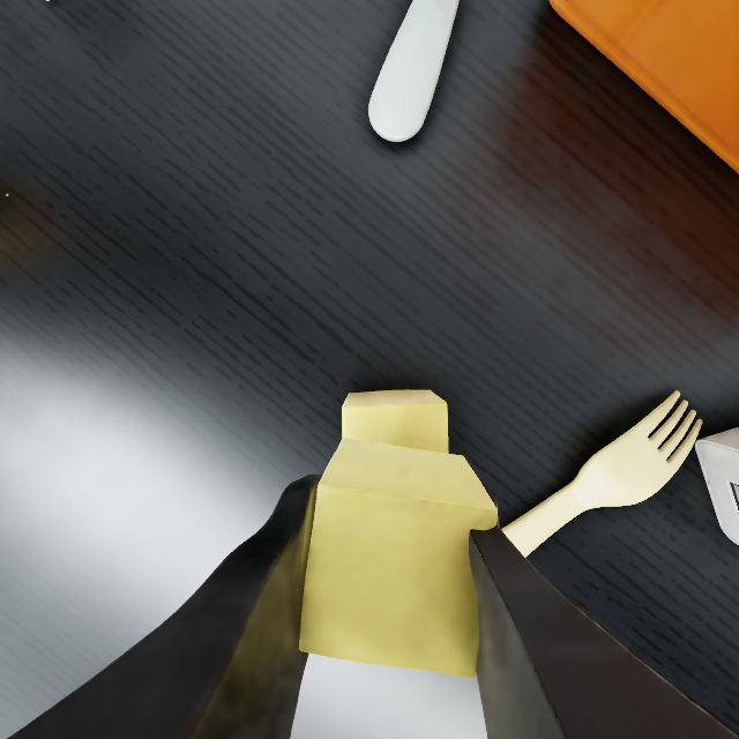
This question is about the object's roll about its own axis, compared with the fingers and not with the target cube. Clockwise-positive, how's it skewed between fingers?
+9.4°
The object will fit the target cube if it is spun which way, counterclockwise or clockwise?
counterclockwise
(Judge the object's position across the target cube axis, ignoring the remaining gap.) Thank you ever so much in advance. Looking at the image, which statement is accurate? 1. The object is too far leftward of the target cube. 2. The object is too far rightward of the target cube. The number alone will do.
1
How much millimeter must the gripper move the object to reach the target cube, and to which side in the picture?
1 mm to the right
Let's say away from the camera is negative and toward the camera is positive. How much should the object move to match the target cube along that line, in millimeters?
+8 mm
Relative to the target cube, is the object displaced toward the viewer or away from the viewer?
Away from the viewer
